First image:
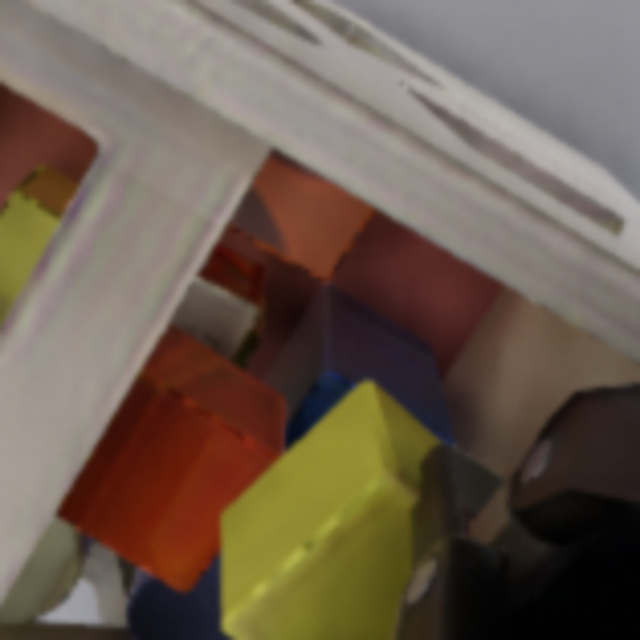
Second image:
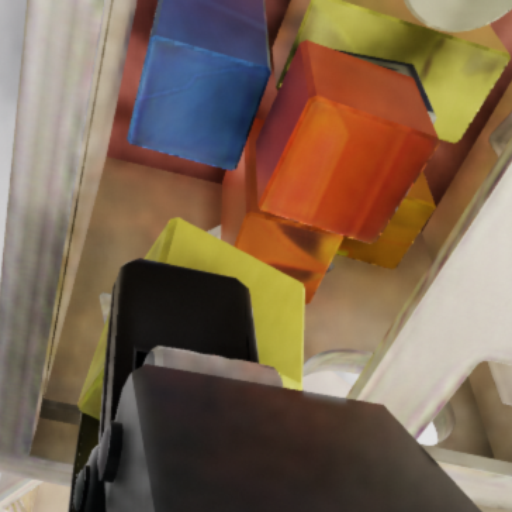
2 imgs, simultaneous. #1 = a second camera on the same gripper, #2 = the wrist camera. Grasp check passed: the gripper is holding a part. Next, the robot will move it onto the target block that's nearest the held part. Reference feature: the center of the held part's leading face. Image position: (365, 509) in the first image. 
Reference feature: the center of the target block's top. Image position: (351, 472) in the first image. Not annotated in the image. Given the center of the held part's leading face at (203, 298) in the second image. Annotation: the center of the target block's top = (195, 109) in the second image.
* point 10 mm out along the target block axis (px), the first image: (352, 496)
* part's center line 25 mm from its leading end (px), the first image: (386, 606)
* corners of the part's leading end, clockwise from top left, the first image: (215, 516), (367, 372), (510, 502), (362, 635)
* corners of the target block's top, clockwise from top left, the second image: (150, 34), (274, 69), (235, 173), (123, 144)
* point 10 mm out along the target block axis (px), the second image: (194, 129)
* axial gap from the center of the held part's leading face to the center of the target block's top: 49.7 mm
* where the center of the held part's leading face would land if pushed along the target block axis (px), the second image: (210, 166)
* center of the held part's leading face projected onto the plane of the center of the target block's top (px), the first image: (357, 387)

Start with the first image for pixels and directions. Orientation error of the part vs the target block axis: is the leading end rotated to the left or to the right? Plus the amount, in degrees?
left, 4 degrees

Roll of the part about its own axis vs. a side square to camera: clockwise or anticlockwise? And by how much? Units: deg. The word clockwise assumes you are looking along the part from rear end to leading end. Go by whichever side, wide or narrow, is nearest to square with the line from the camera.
anticlockwise, 34 degrees

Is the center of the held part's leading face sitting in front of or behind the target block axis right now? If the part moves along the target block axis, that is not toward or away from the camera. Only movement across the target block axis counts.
in front

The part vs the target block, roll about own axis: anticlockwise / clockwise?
clockwise

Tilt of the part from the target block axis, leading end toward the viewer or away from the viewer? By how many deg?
toward, 4 degrees
